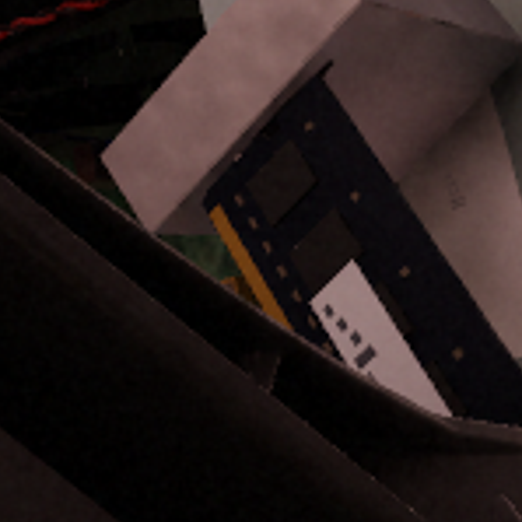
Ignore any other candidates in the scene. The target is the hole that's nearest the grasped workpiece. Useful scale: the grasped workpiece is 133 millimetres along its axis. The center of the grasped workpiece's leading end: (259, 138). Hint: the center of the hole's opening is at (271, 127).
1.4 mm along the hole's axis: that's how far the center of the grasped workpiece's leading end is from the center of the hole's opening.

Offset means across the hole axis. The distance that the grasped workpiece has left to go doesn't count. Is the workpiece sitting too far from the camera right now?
No
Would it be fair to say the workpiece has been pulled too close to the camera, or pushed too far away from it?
pulled
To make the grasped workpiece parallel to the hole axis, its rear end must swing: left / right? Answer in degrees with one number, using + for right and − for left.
2.6
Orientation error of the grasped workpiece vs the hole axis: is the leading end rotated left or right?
Right
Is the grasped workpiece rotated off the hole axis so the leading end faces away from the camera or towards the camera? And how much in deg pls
Away, 3.4 degrees
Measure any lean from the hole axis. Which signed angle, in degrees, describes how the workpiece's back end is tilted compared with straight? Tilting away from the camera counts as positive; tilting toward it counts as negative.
-3.4°
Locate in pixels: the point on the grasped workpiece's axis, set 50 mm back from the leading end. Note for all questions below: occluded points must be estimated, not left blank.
(420, 395)
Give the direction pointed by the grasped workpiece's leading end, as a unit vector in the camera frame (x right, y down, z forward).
[-0.50, -0.68, 0.53]
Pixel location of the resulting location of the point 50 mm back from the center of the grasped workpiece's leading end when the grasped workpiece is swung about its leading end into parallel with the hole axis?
(437, 390)
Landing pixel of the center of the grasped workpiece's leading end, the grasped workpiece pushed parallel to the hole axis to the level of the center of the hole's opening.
(254, 132)
